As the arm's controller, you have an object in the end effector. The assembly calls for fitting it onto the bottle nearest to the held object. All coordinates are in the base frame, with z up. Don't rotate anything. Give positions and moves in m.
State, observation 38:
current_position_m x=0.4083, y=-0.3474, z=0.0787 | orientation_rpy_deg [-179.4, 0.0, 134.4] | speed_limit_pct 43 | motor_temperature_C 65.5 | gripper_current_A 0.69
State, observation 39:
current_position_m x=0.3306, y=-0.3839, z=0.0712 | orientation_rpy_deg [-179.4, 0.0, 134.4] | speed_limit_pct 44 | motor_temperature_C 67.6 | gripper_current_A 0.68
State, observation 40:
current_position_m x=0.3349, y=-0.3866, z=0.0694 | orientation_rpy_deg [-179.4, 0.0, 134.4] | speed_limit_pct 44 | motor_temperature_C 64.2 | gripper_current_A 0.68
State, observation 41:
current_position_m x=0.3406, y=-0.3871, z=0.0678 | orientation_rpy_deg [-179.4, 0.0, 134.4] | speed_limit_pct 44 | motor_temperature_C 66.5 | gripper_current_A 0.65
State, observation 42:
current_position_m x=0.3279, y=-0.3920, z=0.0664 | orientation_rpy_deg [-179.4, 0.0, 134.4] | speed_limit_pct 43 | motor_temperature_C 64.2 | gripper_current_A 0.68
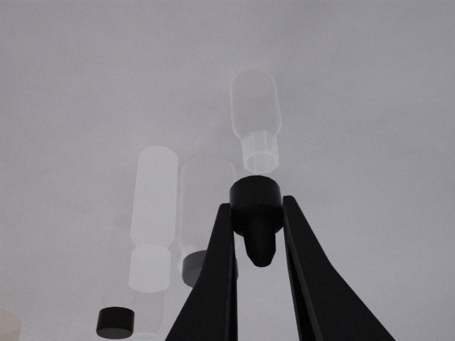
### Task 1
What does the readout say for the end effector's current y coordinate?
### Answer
-0.3920
